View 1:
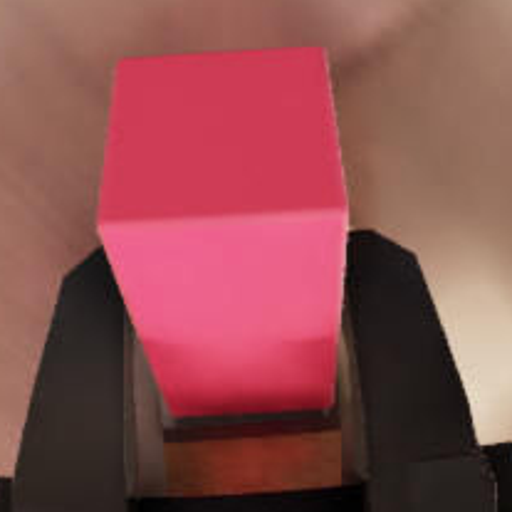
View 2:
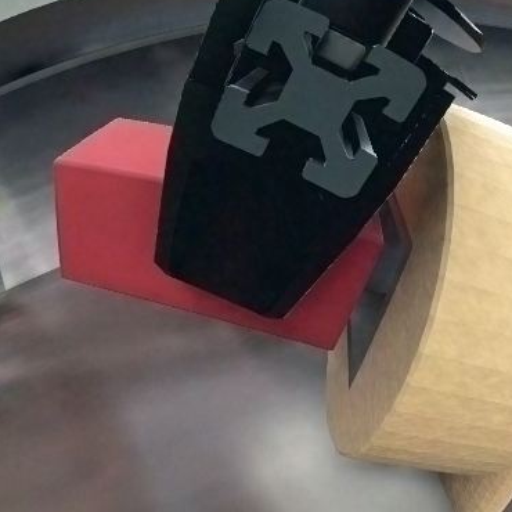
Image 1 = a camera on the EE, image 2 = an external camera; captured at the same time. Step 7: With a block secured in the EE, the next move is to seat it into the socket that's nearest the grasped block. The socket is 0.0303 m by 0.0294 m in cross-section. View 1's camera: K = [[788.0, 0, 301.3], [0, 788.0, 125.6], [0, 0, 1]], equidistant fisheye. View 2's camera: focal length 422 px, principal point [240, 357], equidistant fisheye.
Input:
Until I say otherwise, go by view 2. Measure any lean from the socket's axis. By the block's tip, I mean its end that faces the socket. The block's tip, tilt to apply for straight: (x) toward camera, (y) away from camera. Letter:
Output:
x
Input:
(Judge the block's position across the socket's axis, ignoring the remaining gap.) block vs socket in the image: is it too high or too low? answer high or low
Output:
high
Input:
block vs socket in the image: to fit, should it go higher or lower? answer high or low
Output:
low
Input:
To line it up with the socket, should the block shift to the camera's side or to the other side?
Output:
the camera's side
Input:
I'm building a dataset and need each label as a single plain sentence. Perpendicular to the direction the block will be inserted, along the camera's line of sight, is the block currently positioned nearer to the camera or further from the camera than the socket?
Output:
It is positioned further from the camera.
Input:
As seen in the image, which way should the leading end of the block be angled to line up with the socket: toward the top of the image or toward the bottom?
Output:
top
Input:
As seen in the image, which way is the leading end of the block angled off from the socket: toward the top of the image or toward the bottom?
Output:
bottom
